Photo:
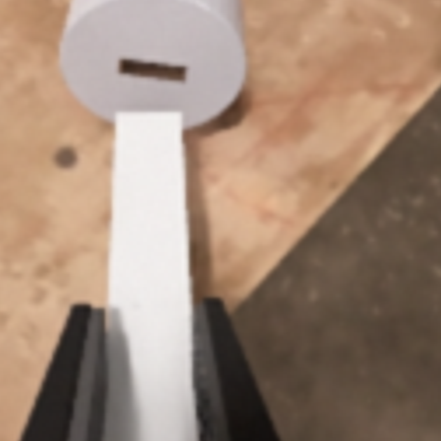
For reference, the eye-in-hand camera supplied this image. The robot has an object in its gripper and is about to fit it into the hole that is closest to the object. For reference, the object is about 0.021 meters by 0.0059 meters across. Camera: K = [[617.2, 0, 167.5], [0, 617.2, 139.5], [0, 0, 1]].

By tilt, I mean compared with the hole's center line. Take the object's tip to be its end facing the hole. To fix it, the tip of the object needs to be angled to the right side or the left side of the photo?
It needs to be angled to the right side.

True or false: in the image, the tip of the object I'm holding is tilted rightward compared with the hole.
False

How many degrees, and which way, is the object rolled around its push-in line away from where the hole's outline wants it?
7.7° counterclockwise.

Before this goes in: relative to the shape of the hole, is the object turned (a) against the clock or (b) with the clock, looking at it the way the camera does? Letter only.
a

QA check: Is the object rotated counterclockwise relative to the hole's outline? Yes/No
Yes
